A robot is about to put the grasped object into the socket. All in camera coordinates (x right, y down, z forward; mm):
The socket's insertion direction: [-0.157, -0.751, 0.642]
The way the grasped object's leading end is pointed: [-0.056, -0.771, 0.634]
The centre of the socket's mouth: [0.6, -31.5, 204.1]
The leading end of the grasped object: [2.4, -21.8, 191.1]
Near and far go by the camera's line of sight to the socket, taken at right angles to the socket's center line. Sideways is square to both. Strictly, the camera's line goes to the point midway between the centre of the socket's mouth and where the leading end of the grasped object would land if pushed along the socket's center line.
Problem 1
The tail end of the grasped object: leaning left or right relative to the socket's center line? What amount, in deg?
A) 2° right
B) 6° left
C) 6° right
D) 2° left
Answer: B

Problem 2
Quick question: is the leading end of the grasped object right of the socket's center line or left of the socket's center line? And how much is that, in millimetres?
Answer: 0.0 mm

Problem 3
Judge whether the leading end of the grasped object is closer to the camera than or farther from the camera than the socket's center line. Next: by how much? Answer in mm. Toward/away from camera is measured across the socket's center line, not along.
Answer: 3.7 mm closer

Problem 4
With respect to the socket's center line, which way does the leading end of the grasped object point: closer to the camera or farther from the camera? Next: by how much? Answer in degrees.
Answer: 0°
